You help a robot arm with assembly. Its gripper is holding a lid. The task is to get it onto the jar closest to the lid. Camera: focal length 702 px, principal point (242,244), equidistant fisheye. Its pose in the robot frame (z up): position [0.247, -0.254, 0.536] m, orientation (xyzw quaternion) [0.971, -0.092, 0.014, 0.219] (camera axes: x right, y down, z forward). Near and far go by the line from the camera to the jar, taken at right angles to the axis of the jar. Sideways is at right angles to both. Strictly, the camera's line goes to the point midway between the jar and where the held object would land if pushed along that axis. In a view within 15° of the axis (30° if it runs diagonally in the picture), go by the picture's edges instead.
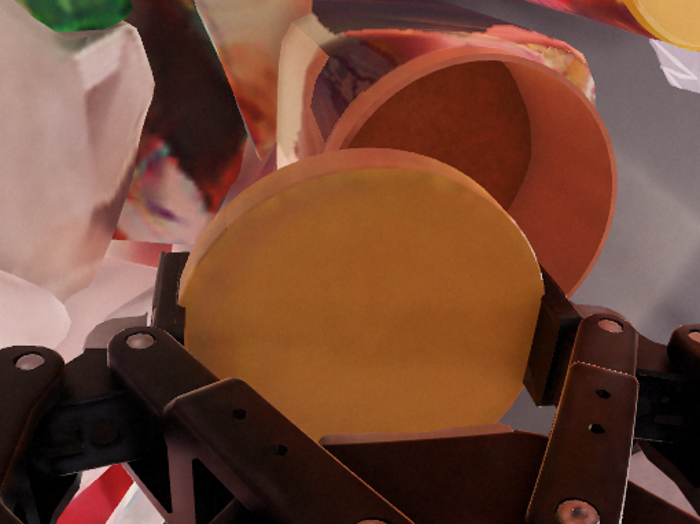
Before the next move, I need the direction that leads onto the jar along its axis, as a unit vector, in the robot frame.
[0.00, 0.00, -1.00]
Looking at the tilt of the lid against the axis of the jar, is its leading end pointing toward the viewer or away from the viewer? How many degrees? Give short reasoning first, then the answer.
Leading end at (357,323)
10 mm back along its center line: (366,349)
If it were straight, that would be at (368,349)
The difference has a component of 1.0 px toward the viewer
At about 3.96 px/mm, that's 1.0 / 3.96 = 0.3 mm
Its tail end leans asin(0.3 / 10) = 2° that way, so its leading end points away from the viewer
So: Away, 2 degrees
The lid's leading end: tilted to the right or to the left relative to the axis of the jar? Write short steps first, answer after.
Leading end at (357,323)
10 mm back along its center line: (366,349)
If it were straight, that would be at (368,349)
The difference has a component of 1.4 px to the left
At about 4.86 px/mm, that's 1.4 / 4.86 = 0.3 mm
Its tail end leans asin(0.3 / 10) = 2° that way, so its leading end points to the right
So: Right
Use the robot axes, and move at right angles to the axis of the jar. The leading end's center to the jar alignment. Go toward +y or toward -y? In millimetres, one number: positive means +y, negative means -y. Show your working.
Move to the right ≈ 35.4 mm, along [0.91, 0.42, 0.00]
Move away from the viewer ≈ -0.3 mm, along [0.42, -0.91, 0.00]
y: 35.4 × 0.42 + -0.3 × -0.91 = 15.1 mm
So: 15.1
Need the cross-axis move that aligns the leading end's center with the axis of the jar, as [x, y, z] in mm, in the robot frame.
[32.0, 15.1, 0.0]
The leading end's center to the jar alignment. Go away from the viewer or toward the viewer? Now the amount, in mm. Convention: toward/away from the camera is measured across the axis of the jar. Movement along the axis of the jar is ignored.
Toward, 0.3 mm
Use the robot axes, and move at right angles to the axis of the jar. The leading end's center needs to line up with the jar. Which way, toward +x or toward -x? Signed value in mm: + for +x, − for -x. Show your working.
Move to the right ≈ 35.4 mm, along [0.91, 0.42, 0.00]
Move away from the viewer ≈ -0.3 mm, along [0.42, -0.91, 0.00]
x: 35.4 × 0.91 + -0.3 × 0.42 = 32.1 mm
So: 32.1
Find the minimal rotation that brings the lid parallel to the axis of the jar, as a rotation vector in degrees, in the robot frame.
[1, 2, 0]
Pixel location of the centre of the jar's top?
(479,216)
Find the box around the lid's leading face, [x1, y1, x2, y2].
[175, 148, 527, 459]
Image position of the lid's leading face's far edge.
(435,432)
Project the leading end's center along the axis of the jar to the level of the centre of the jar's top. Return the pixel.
(349,301)
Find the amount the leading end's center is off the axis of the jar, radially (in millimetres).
35.4 mm
